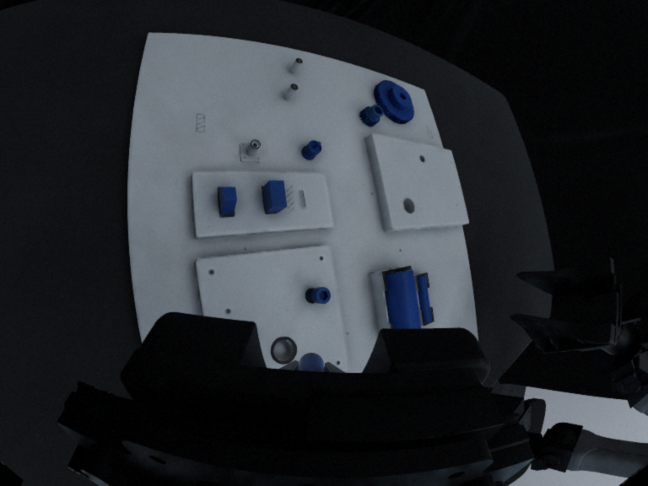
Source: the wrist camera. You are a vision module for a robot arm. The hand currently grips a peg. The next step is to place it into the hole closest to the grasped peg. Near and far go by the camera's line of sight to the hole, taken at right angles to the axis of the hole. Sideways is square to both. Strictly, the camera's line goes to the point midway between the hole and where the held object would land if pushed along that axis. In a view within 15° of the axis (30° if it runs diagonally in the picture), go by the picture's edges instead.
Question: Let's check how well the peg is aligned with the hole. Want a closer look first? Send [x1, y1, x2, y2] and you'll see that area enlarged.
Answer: [250, 320, 350, 420]
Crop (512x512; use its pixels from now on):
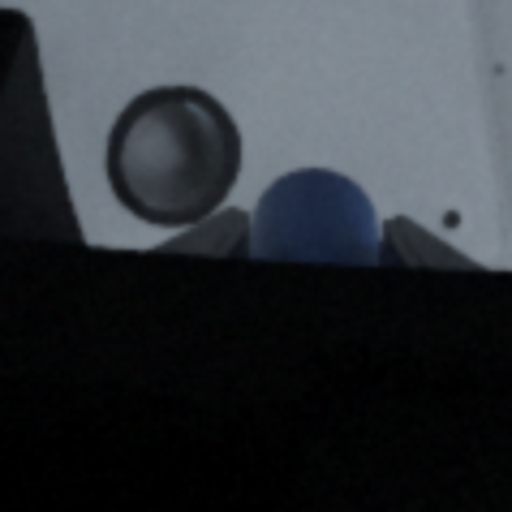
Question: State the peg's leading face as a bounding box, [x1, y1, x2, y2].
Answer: [252, 167, 377, 282]
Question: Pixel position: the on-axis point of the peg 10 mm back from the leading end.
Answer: (314, 249)
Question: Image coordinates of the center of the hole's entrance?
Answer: (175, 157)
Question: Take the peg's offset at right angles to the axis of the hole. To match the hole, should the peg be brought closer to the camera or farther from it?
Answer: Closer
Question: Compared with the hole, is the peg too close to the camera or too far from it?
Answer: Too far
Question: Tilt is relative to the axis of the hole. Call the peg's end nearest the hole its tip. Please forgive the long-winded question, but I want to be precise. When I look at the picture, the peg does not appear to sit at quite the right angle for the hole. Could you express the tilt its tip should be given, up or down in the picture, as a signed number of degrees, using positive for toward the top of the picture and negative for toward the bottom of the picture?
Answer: -16°
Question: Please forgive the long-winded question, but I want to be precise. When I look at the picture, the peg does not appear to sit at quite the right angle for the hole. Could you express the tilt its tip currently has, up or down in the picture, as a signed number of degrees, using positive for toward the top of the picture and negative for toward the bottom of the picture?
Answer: +16°
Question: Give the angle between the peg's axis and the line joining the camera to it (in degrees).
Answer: 17
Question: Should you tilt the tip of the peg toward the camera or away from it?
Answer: toward
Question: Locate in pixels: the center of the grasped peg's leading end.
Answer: (314, 225)
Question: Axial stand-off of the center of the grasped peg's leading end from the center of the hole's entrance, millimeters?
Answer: 39 mm
